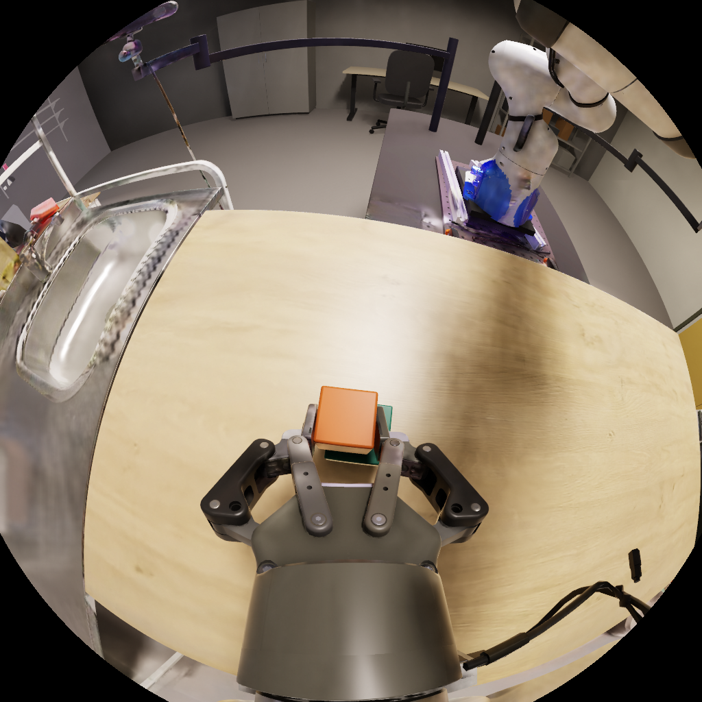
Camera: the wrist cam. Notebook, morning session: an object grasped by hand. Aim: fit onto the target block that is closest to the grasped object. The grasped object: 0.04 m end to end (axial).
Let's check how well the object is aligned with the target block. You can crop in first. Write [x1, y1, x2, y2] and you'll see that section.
[230, 320, 410, 500]
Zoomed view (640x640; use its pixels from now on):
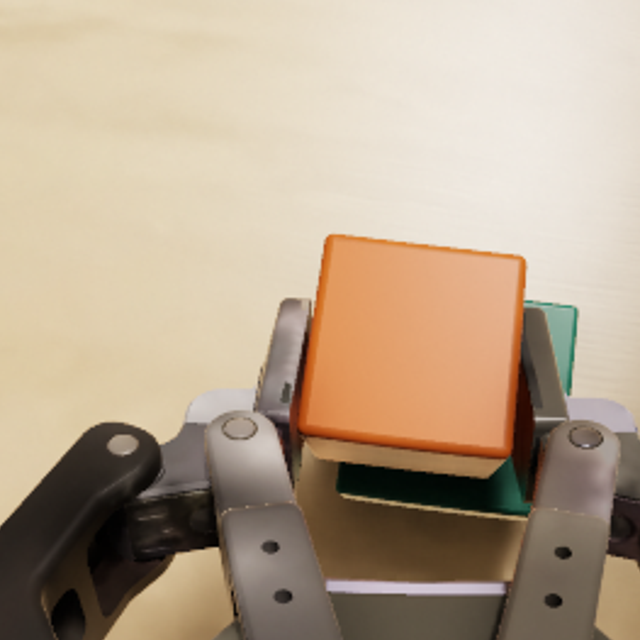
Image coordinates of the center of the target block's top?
(461, 398)
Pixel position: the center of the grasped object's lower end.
(411, 383)
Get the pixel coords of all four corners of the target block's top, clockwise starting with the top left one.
(366, 276), (580, 304), (559, 521), (333, 493)
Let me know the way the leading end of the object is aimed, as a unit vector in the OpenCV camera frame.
[-0.04, 0.46, 0.89]
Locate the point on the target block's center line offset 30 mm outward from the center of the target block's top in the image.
(473, 379)
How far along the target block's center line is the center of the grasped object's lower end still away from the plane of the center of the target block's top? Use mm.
Can't tell exactly from nearly end-on: about 0 to 16 mm. A look from the side would settle it.
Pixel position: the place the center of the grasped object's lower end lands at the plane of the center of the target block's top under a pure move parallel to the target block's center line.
(410, 386)
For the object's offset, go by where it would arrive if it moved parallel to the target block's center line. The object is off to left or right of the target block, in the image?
Left
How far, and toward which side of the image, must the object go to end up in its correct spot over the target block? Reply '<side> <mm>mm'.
right 11mm
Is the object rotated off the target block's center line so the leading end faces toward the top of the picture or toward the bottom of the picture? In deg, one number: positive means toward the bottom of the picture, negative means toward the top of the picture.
3
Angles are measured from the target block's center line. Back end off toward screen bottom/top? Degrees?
Toward screen top, 3°
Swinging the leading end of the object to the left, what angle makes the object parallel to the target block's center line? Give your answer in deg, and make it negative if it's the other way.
0
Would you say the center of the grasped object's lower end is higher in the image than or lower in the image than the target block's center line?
Higher
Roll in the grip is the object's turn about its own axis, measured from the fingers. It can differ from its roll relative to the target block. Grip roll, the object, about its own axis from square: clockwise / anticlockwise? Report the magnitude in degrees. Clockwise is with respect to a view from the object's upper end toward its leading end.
Clockwise, 5°
